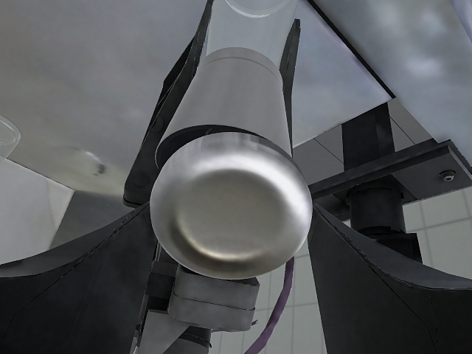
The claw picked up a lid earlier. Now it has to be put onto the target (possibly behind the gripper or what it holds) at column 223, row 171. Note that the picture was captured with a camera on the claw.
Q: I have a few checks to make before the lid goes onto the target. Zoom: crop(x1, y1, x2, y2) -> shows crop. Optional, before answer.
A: crop(80, 30, 340, 290)
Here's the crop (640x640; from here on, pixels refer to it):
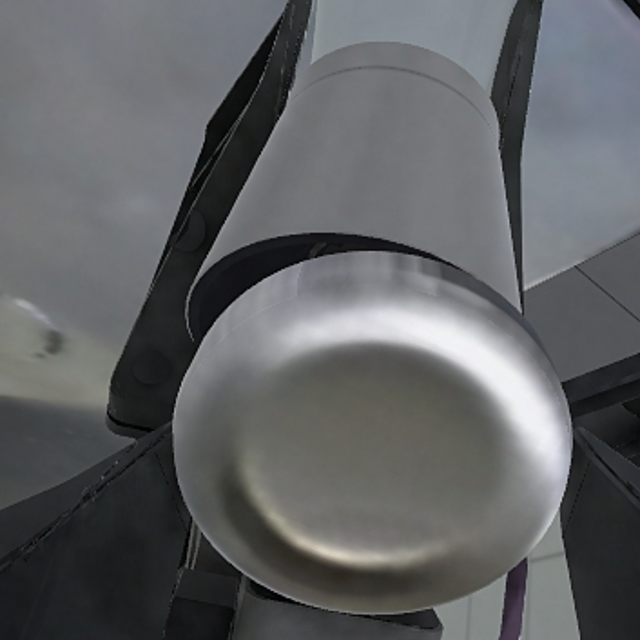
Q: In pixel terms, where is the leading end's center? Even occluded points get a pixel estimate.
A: (373,428)
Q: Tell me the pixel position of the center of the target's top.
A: (354,349)
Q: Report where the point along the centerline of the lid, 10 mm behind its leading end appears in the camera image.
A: (371,462)
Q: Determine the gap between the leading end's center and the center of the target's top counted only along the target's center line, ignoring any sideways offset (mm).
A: 16.1 mm
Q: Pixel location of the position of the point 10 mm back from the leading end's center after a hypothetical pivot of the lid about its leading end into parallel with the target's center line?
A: (365,481)
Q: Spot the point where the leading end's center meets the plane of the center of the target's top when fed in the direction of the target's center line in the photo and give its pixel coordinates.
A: (384,351)
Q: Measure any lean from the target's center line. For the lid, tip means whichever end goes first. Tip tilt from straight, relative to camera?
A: 28° away from the camera.
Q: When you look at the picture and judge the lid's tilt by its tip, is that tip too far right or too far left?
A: The tip is too far left.
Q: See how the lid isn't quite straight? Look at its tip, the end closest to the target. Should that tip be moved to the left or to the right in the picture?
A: Right
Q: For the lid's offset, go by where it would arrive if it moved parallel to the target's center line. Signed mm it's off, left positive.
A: -5.5 mm
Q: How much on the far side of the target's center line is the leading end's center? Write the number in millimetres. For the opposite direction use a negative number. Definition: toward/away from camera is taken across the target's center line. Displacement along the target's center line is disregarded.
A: -0.8
